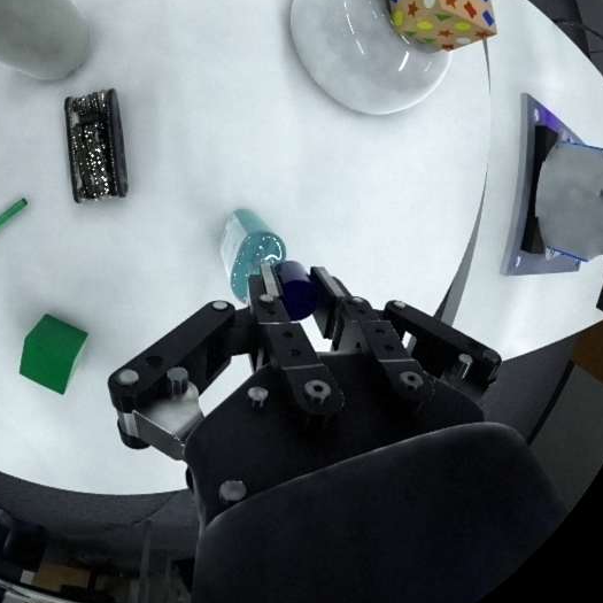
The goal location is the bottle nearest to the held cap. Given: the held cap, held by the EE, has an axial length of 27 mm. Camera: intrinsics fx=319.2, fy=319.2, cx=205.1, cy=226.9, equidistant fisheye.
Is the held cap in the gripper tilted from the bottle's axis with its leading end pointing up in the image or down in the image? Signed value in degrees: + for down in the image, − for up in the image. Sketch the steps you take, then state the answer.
Leading end at (288, 278)
20 mm back along its center line: (294, 295)
If it were straight, that would be at (298, 293)
The difference has a component of 1.8 px down in the image
At about 1.84 px/mm, that's 1.8 / 1.84 = 1.0 mm
Its rear end leans asin(1.0 / 20) = 3° that way, so its leading end points up in the image
So: -3
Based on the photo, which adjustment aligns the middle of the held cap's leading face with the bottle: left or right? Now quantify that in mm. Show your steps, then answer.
Leading end at (288, 278), bottle at (259, 272)
Gap along the axis ≈ 20.3 mm
Pushed straight on, it lands at (279, 266)
Its miss has a component of 19.1 px right
Scale that way ≈ 1.59 px/mm
Offset = 19.1 / 1.59 = 12.0 mm
So: left, 12.0 mm
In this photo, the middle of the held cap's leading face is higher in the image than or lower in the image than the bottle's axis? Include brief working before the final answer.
Leading end at (288, 278), bottle at (259, 272)
Gap along the axis ≈ 20.3 mm
Pushed straight on, it lands at (279, 266)
Its miss has a component of 5.1 px up in the image
Scale that way ≈ 1.54 px/mm
Offset = 5.1 / 1.54 = 3.3 mm
So: higher
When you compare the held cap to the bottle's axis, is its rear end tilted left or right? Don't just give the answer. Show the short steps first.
Leading end at (288, 278)
20 mm back along its center line: (294, 295)
If it were straight, that would be at (298, 293)
The difference has a component of 4.6 px left
At about 1.9 px/mm, that's 4.6 / 1.9 = 2.4 mm
Its rear end leans asin(2.4 / 20) = 7° that way, so its leading end points right
So: left
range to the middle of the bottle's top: 19.5 cm
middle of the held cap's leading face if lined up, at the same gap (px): (266, 285)
